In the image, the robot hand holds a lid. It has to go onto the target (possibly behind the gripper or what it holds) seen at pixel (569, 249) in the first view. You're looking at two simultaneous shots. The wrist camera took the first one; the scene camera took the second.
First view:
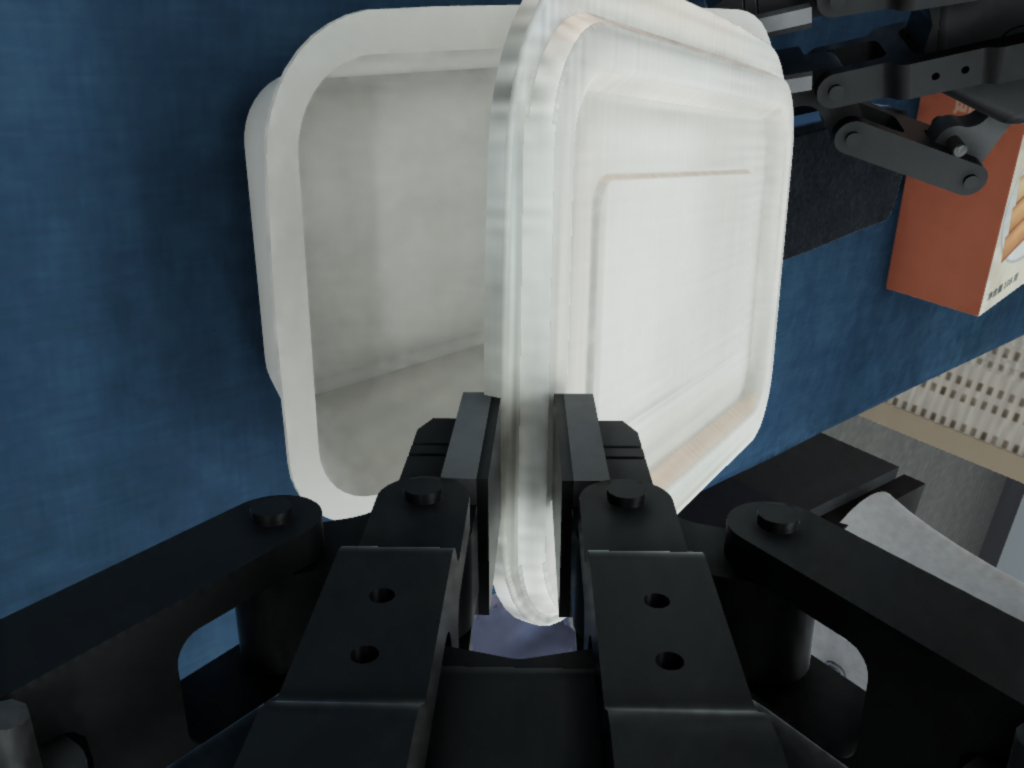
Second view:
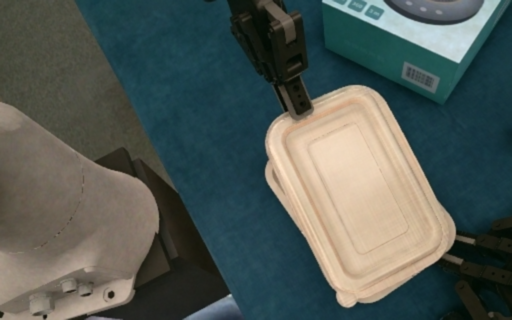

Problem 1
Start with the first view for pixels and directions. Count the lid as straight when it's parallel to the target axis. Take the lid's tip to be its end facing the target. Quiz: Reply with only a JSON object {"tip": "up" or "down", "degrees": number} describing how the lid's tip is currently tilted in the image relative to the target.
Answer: {"tip": "down", "degrees": 14}
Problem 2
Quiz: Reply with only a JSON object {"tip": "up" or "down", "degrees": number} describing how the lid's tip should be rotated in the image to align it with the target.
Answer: {"tip": "up", "degrees": 14}
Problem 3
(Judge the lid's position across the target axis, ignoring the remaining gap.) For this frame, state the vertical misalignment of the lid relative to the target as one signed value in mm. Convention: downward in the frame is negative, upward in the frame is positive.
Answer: +1.2 mm
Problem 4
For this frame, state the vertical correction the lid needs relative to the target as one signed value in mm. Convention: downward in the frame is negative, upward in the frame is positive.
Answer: -1.2 mm
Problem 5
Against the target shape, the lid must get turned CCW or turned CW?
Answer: CCW
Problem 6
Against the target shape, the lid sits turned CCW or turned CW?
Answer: CW
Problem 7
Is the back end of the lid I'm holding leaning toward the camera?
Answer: No.
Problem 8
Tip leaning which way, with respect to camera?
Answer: Toward the camera.
